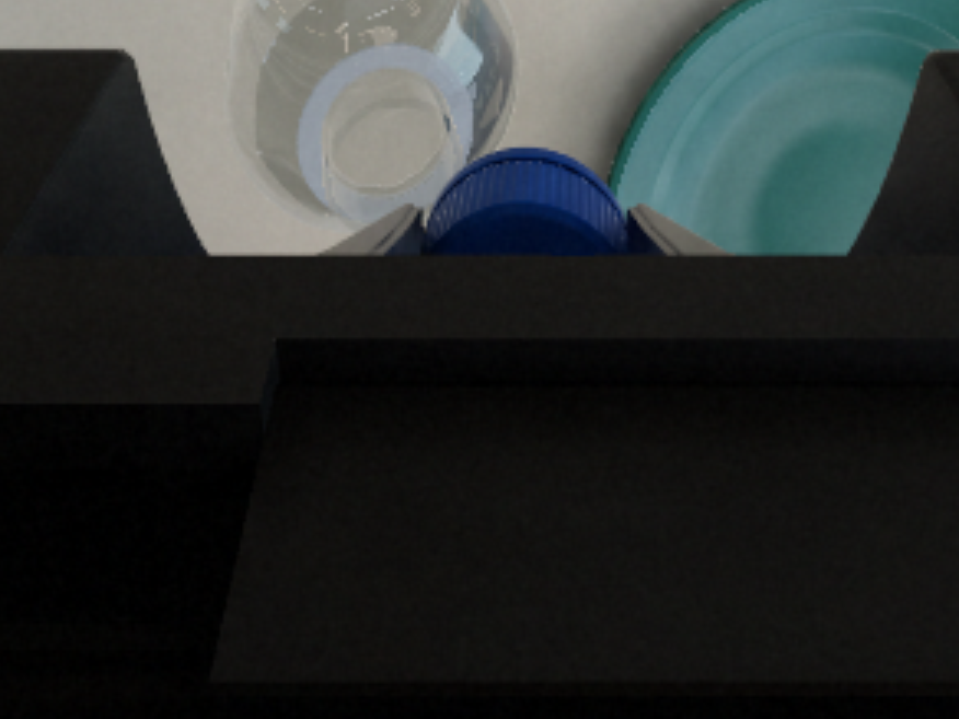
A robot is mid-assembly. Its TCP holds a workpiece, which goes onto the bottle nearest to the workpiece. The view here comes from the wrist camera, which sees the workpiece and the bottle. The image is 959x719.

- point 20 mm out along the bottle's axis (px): (407, 233)
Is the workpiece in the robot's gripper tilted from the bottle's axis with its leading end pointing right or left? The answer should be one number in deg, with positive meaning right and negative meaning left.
+15
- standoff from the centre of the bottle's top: 30.4 mm
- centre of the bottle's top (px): (394, 168)
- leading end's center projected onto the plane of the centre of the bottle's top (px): (486, 150)
